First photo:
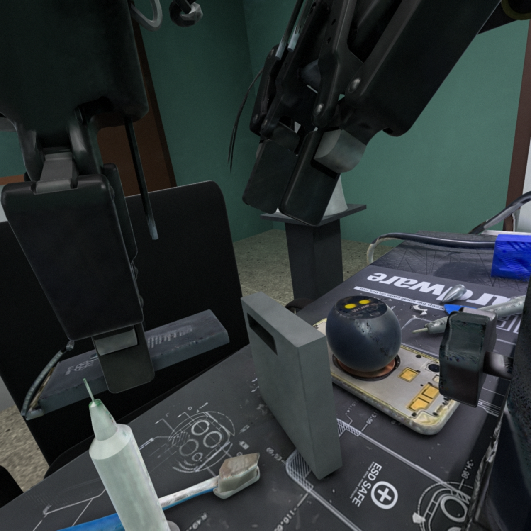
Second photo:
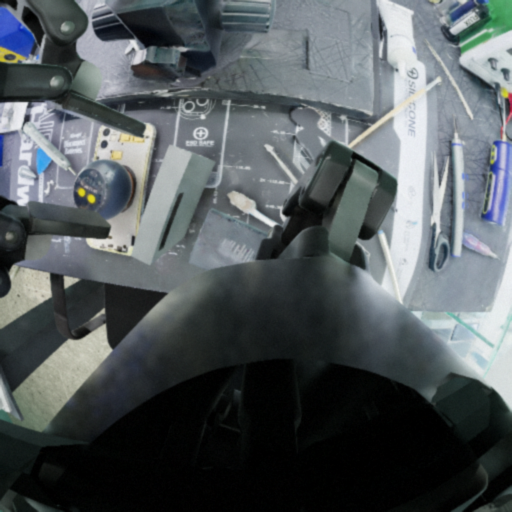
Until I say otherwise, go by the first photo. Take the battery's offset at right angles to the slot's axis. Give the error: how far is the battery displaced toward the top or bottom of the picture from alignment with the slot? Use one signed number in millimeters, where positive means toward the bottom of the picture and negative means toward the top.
-14 mm
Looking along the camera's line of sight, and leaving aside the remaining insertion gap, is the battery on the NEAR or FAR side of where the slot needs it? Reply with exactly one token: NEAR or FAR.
NEAR
